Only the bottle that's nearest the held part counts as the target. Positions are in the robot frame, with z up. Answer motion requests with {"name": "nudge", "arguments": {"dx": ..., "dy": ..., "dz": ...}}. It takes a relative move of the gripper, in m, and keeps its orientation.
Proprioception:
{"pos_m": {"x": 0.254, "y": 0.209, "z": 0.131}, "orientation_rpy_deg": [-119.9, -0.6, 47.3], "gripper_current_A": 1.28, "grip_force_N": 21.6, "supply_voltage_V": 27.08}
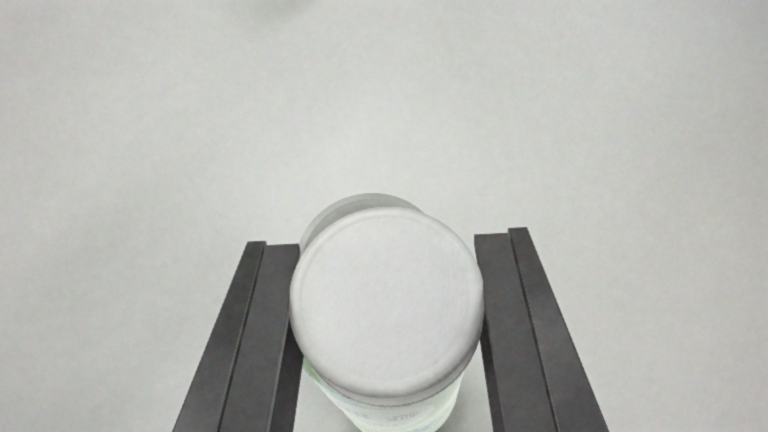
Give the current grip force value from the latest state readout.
21.6 N
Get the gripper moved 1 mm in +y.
{"name": "nudge", "arguments": {"dx": 0.000, "dy": 0.001, "dz": 0.000}}
